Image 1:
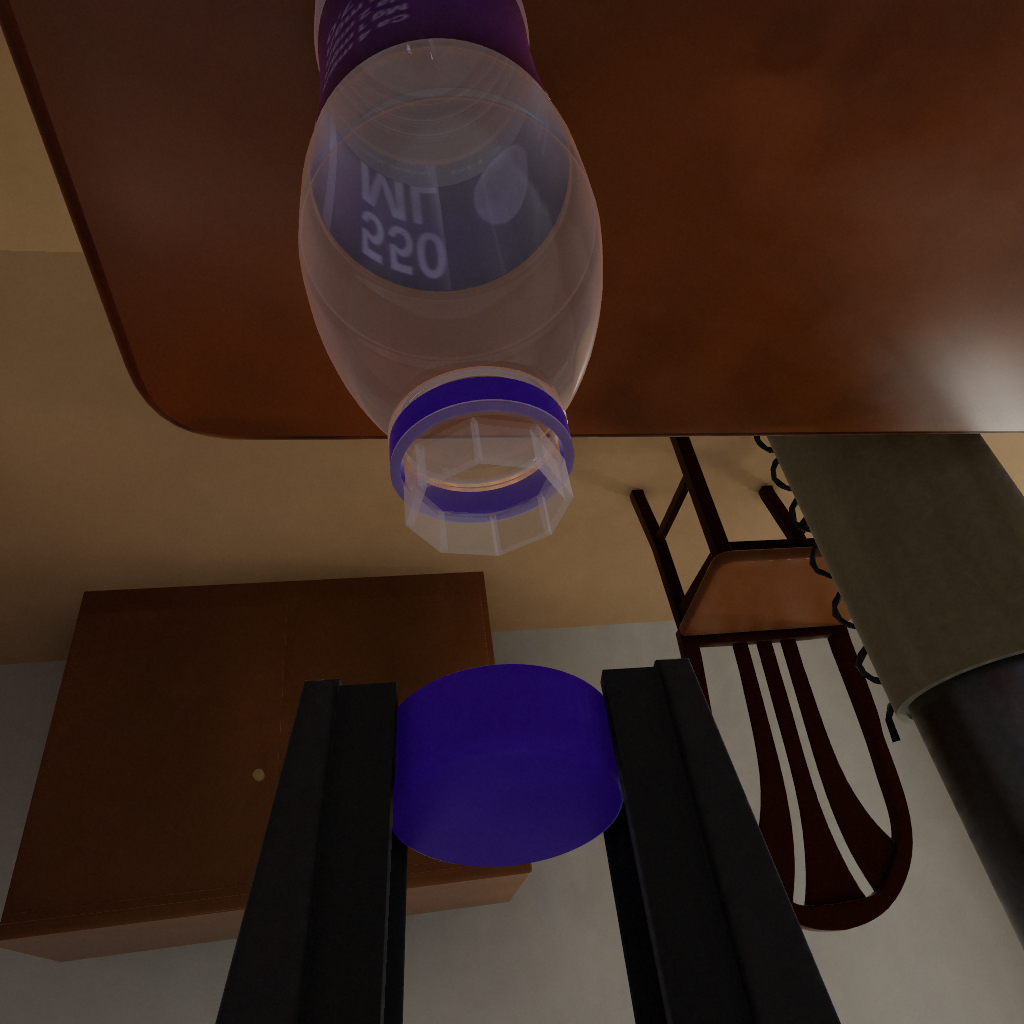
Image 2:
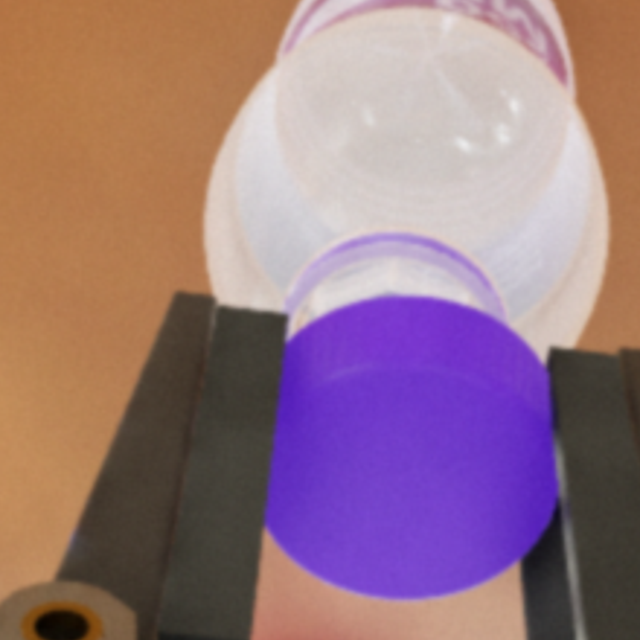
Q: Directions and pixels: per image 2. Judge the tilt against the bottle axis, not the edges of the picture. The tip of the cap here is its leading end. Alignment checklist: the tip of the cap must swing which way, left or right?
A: right
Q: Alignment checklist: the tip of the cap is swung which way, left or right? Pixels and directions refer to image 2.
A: left
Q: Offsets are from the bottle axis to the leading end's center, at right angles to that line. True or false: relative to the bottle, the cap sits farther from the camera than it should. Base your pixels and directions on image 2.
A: False
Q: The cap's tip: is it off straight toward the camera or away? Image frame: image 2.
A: Toward, by 15°.
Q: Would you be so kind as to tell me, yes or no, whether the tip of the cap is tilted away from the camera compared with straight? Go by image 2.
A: No
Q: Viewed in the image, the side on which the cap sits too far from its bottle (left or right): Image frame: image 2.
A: Right
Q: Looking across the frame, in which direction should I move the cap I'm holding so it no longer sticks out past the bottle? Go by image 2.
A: To the left.
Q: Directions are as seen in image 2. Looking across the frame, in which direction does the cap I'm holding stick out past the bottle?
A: To the right.
